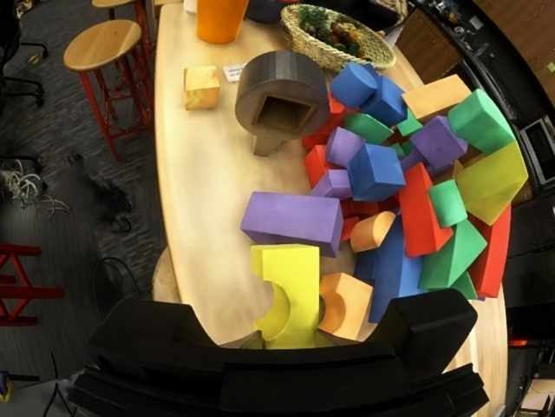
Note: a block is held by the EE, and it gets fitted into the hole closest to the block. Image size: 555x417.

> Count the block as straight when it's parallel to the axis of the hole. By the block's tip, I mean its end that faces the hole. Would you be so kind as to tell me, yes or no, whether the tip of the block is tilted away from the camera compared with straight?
No
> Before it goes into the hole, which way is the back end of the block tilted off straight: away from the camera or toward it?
The back end is tilted 13.9° away from the camera.
